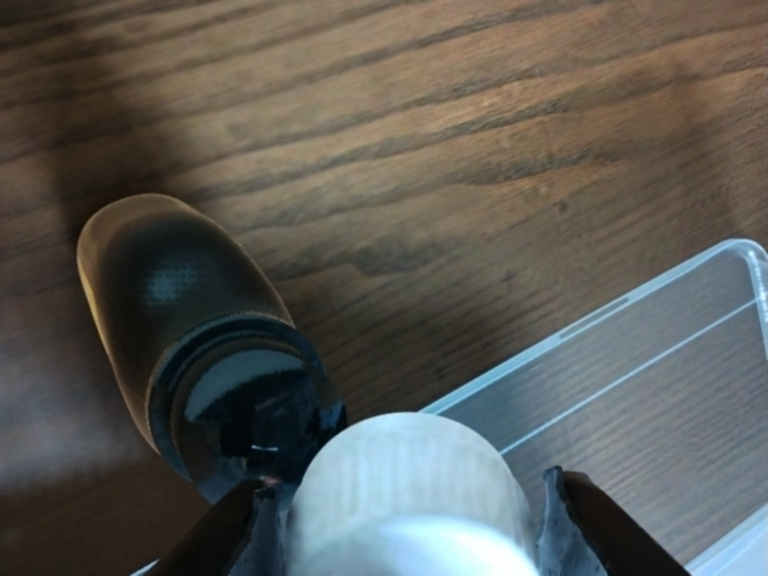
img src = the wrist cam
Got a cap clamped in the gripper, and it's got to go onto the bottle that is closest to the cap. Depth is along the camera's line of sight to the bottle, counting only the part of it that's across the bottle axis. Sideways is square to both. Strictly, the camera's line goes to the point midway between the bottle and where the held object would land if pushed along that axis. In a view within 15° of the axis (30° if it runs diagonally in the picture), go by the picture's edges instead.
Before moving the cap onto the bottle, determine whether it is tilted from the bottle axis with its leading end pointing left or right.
Right
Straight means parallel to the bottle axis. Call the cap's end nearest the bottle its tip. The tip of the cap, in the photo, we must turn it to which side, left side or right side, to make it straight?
left
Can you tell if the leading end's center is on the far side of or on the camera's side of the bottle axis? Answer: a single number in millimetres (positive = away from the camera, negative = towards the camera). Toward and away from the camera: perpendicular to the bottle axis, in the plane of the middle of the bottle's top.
+12.3
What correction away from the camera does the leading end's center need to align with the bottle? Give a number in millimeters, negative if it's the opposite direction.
-12.3
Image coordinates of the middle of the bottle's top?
(269, 438)
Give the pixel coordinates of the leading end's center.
(407, 507)
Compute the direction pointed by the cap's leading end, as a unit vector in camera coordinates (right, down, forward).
[0.00, -0.34, 0.94]
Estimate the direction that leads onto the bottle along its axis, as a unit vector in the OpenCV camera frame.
[-0.42, -0.20, 0.88]
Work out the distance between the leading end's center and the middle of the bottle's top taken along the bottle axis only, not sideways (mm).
17.3
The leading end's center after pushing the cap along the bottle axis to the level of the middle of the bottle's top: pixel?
(356, 456)
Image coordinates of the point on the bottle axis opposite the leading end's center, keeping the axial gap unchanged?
(310, 490)
